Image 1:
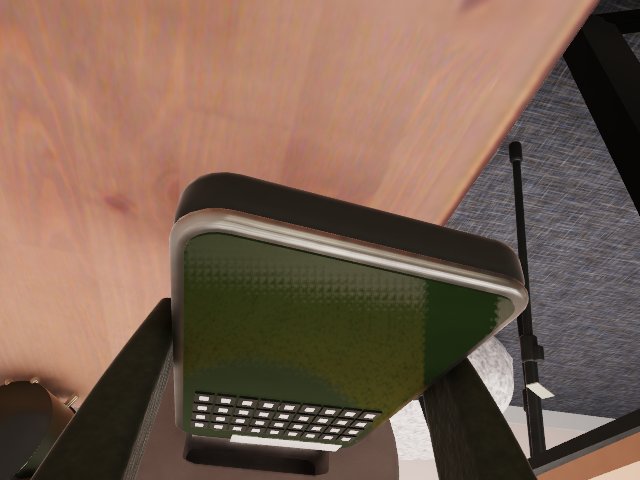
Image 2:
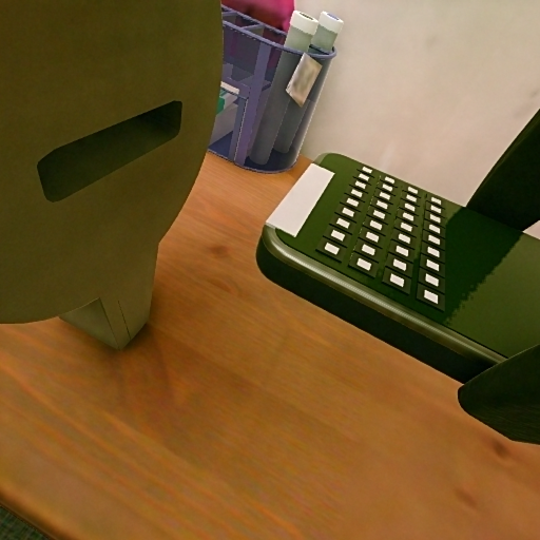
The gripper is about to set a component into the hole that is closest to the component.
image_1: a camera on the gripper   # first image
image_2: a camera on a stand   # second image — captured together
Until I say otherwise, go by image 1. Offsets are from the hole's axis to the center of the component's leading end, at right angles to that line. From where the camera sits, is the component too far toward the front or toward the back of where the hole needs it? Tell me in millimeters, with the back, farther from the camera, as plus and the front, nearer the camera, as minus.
-6.5 mm

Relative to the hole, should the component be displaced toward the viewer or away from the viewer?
Away from the viewer

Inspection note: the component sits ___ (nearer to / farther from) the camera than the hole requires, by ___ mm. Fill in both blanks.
Nearer to, 6.5 mm
